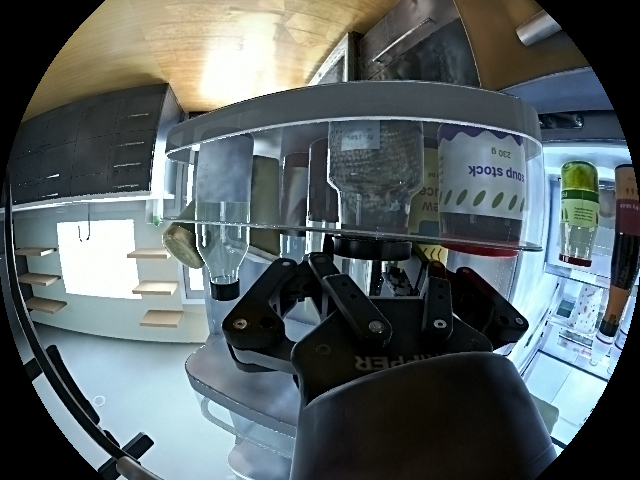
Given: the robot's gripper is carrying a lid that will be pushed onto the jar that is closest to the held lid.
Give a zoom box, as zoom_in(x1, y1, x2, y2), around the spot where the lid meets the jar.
zoom_in(320, 180, 440, 300)
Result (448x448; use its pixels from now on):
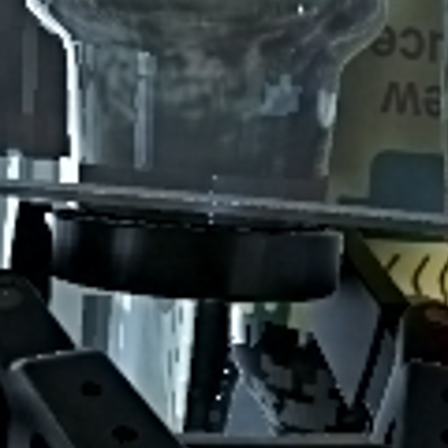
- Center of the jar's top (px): (194, 208)
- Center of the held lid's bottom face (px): (193, 220)
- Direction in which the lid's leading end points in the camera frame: [0.06, -1.00, -0.06]
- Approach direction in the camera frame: [0.05, -0.99, -0.14]
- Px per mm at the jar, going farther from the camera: 0.5
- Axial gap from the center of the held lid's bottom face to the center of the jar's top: 2.3 mm
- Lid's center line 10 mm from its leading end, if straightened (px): (188, 270)
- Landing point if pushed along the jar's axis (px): (194, 208)
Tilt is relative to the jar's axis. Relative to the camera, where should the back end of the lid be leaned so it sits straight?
Away from the camera
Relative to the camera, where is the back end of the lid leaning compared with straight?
Toward the camera
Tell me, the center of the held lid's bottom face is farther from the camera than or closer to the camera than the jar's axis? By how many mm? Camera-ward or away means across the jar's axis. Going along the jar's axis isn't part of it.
Unclear from this view: somewhere between 18.0 mm closer and 10.0 mm farther. A closer look or another angle would help.
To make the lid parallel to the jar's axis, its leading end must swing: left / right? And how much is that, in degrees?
1° right
